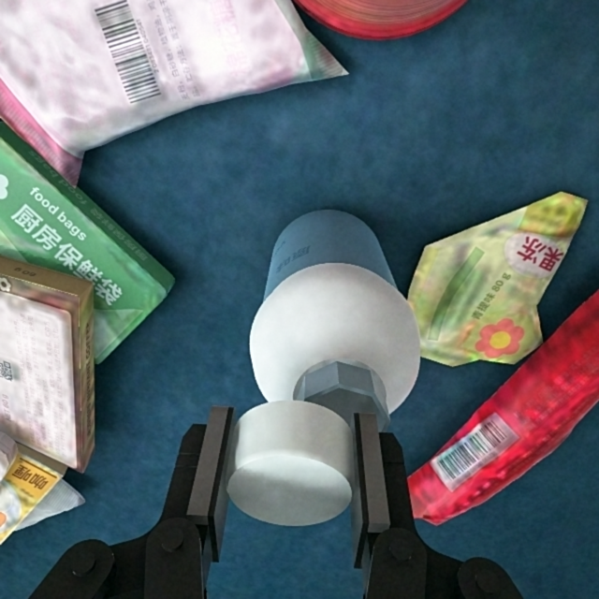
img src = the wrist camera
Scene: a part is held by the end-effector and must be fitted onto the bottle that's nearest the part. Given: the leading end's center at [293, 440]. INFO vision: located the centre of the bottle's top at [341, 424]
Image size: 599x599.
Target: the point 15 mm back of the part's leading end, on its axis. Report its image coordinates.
[289, 484]
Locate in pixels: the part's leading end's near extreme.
[289, 400]
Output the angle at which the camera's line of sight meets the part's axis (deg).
53°
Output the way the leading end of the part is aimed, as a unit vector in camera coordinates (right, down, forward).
[0.05, -0.61, 0.79]
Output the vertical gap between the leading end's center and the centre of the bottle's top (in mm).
9 mm
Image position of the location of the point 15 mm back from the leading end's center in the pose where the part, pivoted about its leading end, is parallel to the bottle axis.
[291, 475]
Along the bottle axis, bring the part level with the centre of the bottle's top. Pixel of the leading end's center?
[293, 422]
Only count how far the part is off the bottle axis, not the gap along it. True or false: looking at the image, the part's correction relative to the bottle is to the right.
True
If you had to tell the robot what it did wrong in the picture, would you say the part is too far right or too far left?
I'd say it's too far left.
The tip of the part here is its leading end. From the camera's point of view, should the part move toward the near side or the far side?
Toward the far side.
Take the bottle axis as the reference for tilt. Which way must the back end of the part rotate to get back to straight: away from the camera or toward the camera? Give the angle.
Toward the camera, 15°
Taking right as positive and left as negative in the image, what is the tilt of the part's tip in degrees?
2°
